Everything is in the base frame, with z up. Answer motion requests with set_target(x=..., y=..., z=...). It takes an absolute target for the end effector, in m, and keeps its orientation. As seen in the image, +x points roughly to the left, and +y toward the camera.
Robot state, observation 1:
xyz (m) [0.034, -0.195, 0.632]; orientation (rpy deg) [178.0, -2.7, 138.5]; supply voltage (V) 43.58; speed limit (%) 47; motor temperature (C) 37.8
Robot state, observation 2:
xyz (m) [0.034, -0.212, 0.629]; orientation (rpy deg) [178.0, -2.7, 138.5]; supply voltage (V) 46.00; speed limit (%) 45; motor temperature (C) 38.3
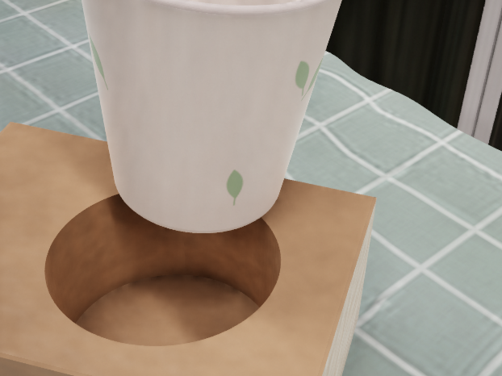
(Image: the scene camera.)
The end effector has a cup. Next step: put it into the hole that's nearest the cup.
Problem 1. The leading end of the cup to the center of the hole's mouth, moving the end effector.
set_target(x=0.044, y=-0.180, z=0.627)

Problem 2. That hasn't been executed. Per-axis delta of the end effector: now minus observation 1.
[0.000, -0.017, -0.003]

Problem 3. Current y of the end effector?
-0.212 m
